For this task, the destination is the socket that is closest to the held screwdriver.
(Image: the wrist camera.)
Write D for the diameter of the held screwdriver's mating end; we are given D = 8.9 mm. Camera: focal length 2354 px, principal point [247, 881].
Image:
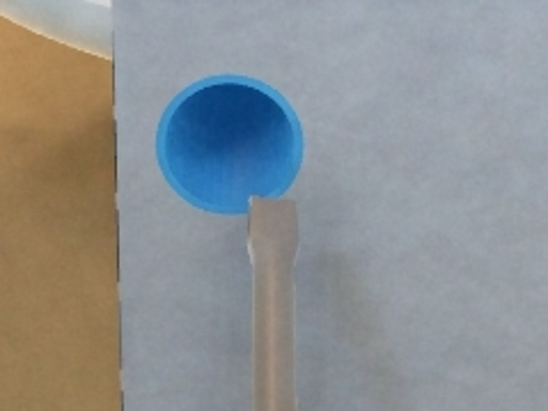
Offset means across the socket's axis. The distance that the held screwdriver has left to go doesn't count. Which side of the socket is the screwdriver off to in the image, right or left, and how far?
Right, 3 mm
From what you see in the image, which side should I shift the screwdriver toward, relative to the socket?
The left
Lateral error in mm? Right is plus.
3 mm
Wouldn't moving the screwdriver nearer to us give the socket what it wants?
No
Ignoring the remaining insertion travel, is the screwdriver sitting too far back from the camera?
No.
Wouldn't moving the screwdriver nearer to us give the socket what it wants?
No
